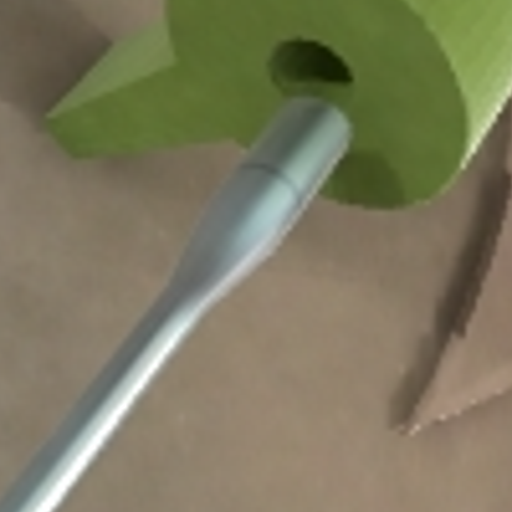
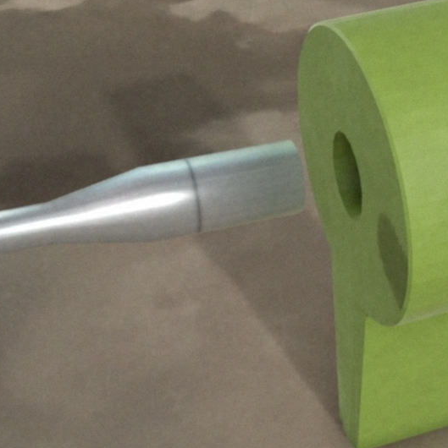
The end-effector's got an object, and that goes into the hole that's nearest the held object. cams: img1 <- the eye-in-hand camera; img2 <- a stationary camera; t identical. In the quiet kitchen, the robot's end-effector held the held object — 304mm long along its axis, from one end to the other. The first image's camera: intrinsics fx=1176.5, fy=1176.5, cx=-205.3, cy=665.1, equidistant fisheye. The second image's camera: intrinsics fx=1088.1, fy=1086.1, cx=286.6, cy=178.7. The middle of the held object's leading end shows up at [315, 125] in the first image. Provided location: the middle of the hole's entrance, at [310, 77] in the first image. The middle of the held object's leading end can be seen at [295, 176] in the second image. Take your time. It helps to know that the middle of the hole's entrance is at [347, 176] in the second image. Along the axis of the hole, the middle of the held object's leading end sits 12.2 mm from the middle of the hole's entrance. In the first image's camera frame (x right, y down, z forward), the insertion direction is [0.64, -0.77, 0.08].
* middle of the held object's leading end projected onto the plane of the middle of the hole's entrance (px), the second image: [353, 162]
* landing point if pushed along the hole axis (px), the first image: [345, 87]
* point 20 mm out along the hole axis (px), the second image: [254, 198]
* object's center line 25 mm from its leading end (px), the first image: [249, 211]
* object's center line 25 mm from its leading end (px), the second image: [171, 202]
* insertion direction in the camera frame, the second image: [0.95, -0.22, 0.23]
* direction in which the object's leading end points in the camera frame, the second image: [0.95, -0.21, 0.24]
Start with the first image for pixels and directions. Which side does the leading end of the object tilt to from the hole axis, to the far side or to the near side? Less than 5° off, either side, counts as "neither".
neither
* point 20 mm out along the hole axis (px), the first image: [260, 139]
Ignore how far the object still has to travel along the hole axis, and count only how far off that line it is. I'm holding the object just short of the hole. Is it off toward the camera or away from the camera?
It's off toward the camera.
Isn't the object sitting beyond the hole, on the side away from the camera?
No
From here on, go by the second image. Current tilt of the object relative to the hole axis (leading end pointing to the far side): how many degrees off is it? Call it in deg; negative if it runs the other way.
0
